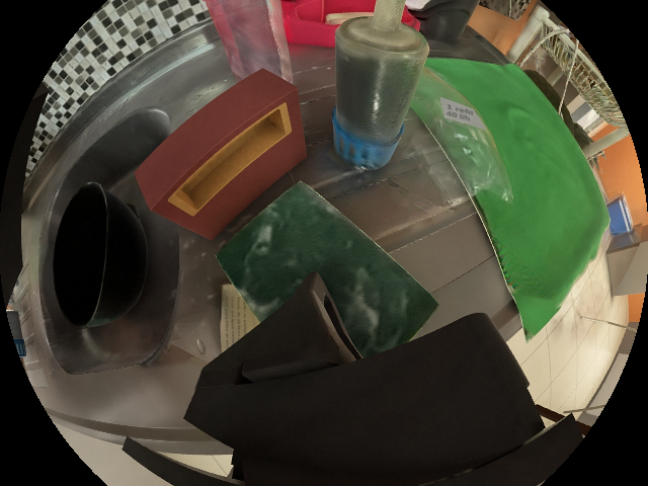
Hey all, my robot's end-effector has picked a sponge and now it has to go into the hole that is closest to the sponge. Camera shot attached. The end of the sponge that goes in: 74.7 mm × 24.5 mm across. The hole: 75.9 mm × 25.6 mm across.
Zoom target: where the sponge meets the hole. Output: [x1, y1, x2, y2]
[110, 0, 490, 380]
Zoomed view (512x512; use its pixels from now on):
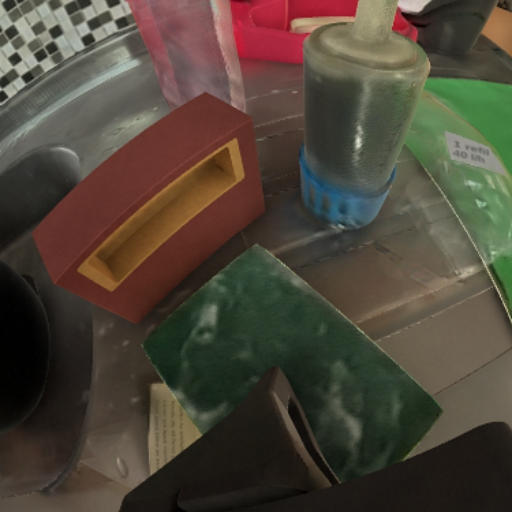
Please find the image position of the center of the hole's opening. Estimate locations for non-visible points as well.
[166, 215]
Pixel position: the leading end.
[205, 301]
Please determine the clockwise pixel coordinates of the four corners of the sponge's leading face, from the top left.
[139, 341], [254, 241], [264, 268], [163, 357]
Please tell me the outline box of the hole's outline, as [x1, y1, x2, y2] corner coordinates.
[86, 145, 236, 283]
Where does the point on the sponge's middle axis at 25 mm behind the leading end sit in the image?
[234, 334]
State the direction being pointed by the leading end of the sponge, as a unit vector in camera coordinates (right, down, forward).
[-0.67, -0.65, 0.36]
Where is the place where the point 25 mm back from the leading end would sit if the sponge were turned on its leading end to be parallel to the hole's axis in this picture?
[237, 337]
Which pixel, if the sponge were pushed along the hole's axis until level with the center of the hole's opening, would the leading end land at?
[173, 264]
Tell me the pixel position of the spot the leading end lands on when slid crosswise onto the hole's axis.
[204, 255]
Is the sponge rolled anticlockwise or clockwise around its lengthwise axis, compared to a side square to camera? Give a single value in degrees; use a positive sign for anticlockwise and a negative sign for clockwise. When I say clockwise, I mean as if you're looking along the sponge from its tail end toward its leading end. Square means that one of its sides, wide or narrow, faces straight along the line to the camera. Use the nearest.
-1
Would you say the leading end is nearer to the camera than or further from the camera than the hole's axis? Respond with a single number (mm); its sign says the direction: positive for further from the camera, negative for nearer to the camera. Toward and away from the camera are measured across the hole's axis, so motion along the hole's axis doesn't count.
35.1
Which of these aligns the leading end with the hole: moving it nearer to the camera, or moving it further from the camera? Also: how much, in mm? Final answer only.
35.1 mm nearer
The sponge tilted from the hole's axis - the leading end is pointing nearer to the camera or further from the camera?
Further
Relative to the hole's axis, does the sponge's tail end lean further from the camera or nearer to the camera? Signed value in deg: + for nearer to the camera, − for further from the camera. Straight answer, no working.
13
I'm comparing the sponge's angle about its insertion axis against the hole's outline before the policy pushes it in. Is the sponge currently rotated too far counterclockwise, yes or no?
No.
